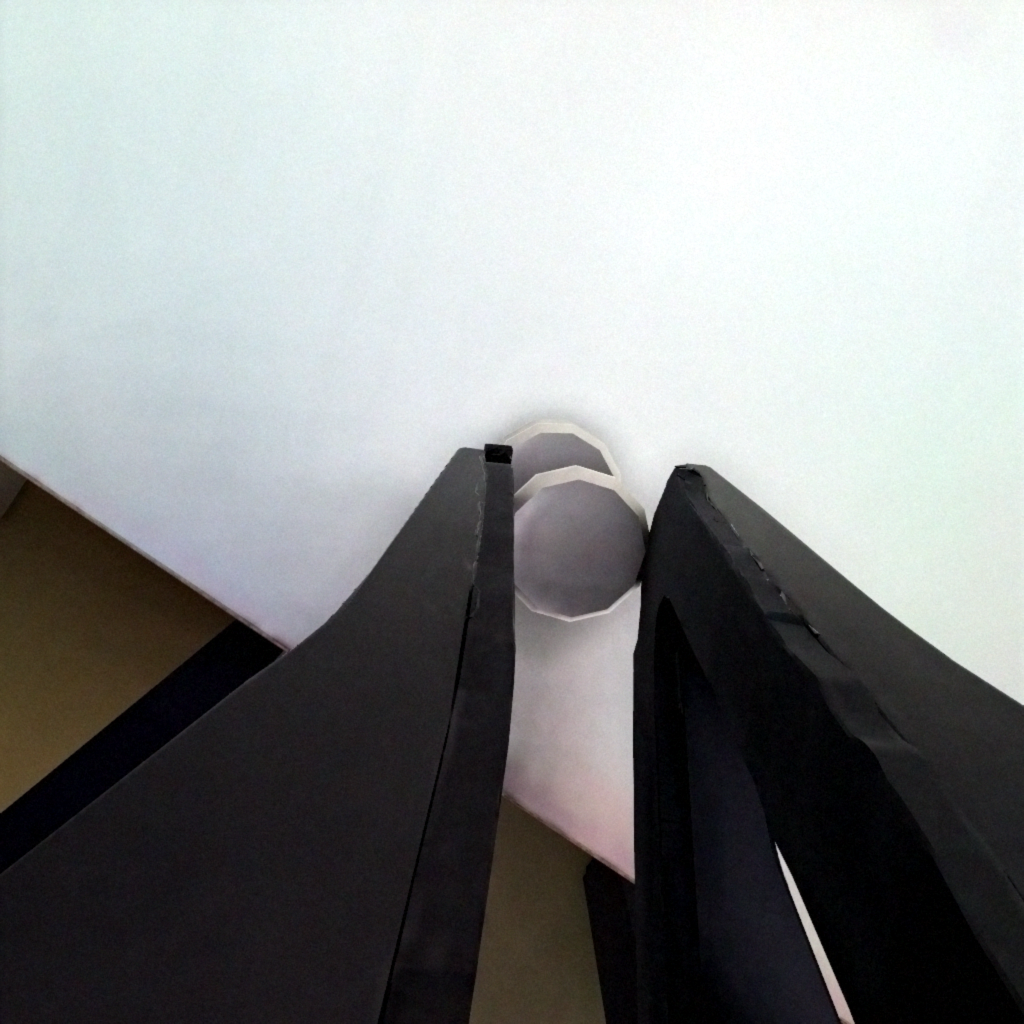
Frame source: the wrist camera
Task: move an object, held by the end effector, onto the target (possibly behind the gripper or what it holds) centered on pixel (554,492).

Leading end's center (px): (570, 539)
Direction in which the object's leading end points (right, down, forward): [-0.03, -0.18, 0.98]
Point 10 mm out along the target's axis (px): (560, 503)
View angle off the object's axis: 14°
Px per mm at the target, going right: 8.5
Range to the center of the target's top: 9.4 cm

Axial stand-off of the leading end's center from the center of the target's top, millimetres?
Hard to tell from nearly end-on: about 1 to 12 mm. A look from the side would settle it.
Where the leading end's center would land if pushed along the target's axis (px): (564, 526)
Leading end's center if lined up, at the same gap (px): (560, 502)

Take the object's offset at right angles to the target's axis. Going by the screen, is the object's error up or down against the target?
The error is down on the screen.

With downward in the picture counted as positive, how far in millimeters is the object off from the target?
+4 mm
